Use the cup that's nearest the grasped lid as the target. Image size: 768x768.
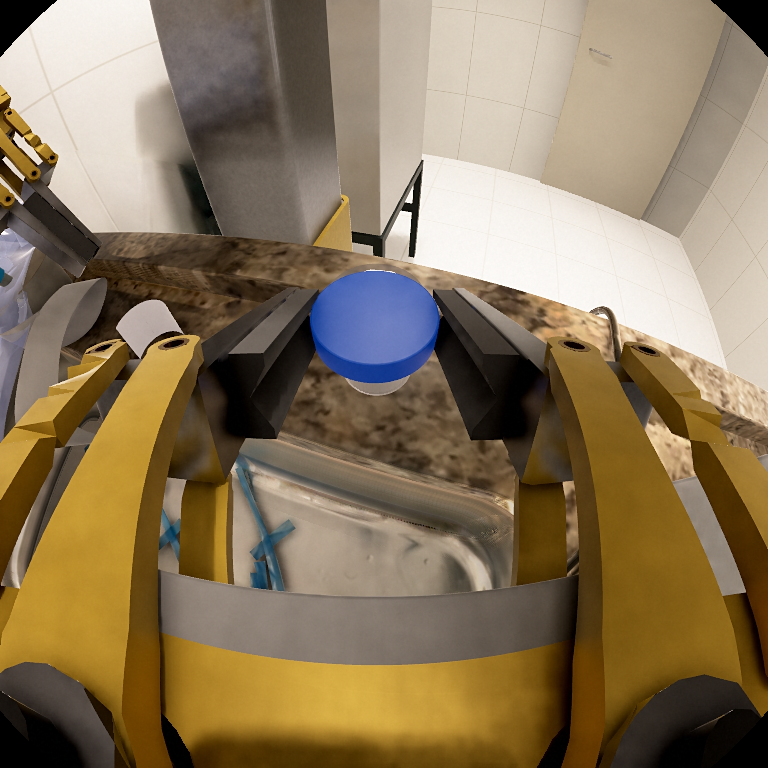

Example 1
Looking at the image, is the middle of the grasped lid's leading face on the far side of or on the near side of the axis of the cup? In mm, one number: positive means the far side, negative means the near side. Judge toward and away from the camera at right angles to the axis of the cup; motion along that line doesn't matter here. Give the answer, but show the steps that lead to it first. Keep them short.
Lower end at (374, 330), cup at (375, 299)
Gap along the axis ≈ 9.1 mm
Pushed straight on, it lands at (375, 344)
Its miss has a component of 44.7 px to the near side
Scale that way ≈ 1.89 px/mm
Offset = 44.7 / 1.89 = 23.7 mm
Final answer: -23.7
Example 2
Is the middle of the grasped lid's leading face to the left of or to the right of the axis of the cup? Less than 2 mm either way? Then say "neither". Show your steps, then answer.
Lower end at (374, 330), cup at (375, 299)
Gap along the axis ≈ 9.1 mm
Pushed straight on, it lands at (375, 344)
Its miss has a component of 1.4 px left
Scale that way ≈ 2.44 px/mm
Offset = 1.4 / 2.44 = 0.6 mm
Final answer: neither
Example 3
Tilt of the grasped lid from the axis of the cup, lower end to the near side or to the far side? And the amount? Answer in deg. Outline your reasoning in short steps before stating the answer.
If it were straight, the grasped lid would be seen about 37° from end-on
It's seen about 40° from end-on
Its rear end leans 40 - 37 = 3° to the far side, so its lower end points to the near side
Final answer: near side, 3°
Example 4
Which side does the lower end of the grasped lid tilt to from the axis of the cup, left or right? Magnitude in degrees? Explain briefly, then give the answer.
Lower end at (374, 330)
10 mm back along its center line: (374, 312)
If it were straight, that would be at (374, 313)
The difference has a component of 0.4 px right
At about 2.89 px/mm, that's 0.4 / 2.89 = 0.1 mm
Its rear end leans asin(0.1 / 10) = 1° that way, so its lower end points left
Final answer: left, 1°
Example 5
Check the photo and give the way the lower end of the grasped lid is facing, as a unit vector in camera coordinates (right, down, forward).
[-0.02, 0.52, 0.85]
